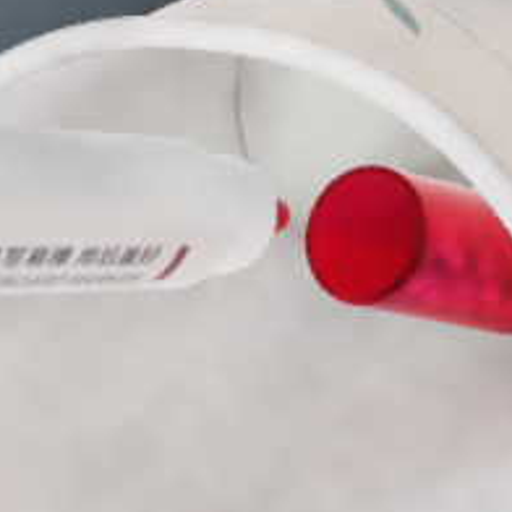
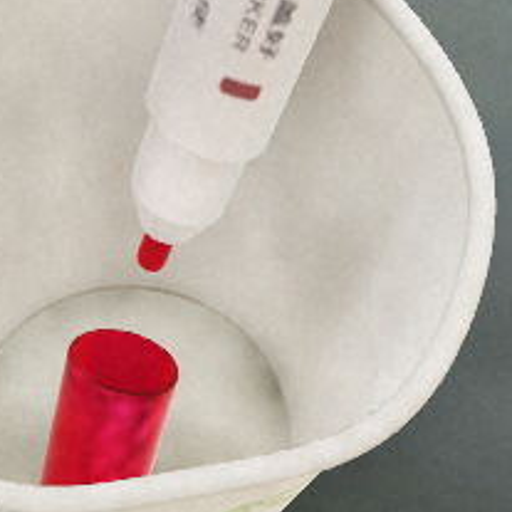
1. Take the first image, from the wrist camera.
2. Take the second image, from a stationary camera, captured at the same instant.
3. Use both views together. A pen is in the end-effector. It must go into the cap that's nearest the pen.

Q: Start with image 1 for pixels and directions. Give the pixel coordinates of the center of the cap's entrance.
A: (363, 234)

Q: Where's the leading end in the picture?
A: (277, 215)

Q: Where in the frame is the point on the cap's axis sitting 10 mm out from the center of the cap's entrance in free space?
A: (307, 222)

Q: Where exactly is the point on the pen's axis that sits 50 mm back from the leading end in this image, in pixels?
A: (28, 210)

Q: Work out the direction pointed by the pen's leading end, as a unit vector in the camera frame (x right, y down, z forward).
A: [0.62, 0.00, 0.78]

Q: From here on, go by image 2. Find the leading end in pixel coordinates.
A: (148, 265)

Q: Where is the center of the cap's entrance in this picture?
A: (124, 360)

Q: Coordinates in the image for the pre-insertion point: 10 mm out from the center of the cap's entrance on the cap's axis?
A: (140, 299)

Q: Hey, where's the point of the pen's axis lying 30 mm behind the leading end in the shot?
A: (225, 74)

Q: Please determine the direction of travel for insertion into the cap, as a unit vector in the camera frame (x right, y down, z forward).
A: [-0.28, 0.72, 0.63]

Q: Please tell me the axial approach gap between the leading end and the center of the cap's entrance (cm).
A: 1.51 cm

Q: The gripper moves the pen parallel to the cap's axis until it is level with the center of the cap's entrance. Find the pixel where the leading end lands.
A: (124, 360)

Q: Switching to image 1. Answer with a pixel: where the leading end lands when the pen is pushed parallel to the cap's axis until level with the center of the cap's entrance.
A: (361, 234)

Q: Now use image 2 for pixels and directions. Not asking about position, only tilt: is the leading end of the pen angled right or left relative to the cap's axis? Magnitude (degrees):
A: Left, 5.6°

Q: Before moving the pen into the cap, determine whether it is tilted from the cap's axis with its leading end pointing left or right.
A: Left

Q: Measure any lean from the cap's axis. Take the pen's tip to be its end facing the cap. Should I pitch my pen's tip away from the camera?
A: No.

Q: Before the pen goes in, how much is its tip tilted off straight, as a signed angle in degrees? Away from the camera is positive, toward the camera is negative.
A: +13.4°

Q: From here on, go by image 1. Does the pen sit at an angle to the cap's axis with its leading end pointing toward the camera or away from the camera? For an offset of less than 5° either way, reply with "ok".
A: Away

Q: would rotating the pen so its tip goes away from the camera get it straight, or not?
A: no
